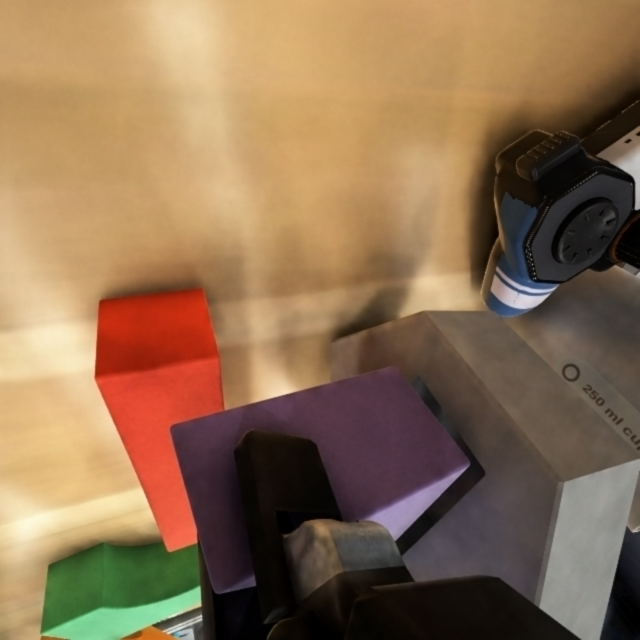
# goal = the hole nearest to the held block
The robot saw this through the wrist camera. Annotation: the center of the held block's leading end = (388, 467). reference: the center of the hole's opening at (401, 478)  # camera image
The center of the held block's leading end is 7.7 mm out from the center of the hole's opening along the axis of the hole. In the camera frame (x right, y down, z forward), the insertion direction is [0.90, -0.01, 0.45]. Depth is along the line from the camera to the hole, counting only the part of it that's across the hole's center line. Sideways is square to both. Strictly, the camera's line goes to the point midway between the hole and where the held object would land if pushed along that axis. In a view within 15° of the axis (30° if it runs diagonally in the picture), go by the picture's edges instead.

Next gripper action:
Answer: Swing the held block's rear end 8.8 deg toward the top of the picture, pivoting on its leading end. Shift the held block 5 mm toward the bottom of the picture and 4 mm further from the camera. Then push it straight in.
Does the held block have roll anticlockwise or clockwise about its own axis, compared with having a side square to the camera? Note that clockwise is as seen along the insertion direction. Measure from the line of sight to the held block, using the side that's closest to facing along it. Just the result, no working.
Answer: anticlockwise
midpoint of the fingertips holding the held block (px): (254, 466)
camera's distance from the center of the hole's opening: 16.5 cm
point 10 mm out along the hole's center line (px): (380, 483)
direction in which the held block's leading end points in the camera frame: [0.85, -0.14, 0.50]
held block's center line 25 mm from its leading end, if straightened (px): (328, 480)
